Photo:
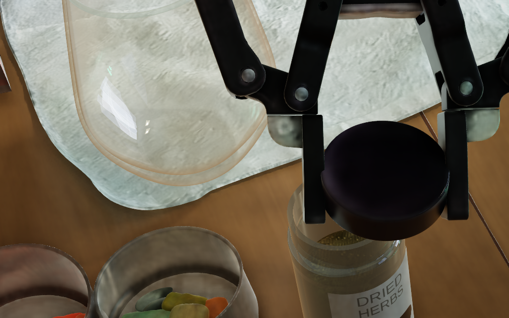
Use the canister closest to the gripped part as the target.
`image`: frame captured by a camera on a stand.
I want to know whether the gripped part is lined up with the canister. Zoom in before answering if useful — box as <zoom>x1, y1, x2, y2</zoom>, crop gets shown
<zoom>209, 0, 509, 300</zoom>
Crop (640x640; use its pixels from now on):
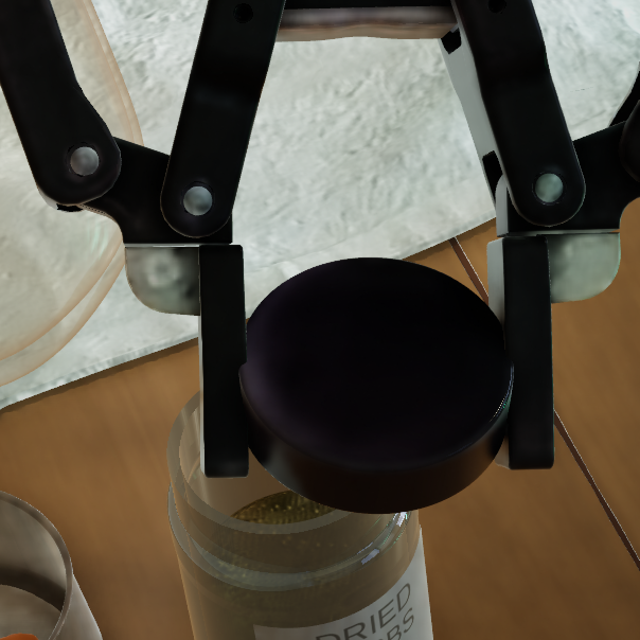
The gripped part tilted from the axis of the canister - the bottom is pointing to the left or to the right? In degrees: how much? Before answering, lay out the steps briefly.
Bottom at [372, 405]
10 mm back along its center line: [375, 366]
If it were straight, that would be at [366, 363]
The difference has a component of 7.7 px to the right
At about 6.27 px/mm, that's 7.7 / 6.27 = 1.2 mm
Its tail end leans asin(1.2 / 10) = 7° that way, so its bottom points to the left
So: Left, 7 degrees
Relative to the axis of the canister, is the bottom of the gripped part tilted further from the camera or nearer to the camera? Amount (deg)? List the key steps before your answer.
If it were straight, the gripped part would be seen about 42° from end-on
It's seen about 38° from end-on
Its tail end leans 42 - 38 = 4° nearer to the camera, so its bottom points further from the camera
So: Further, 4 degrees
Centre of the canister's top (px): [282, 443]
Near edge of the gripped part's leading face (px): [387, 515]
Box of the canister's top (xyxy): [168, 358, 397, 533]
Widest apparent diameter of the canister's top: 234 px
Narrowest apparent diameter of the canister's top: 172 px
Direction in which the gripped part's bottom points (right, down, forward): [0.02, 0.63, 0.77]
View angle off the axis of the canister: 42 degrees
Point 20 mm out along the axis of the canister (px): [269, 361]
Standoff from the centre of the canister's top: 5.3 mm
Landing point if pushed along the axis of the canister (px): [374, 426]
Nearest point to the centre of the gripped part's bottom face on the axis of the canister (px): [279, 422]
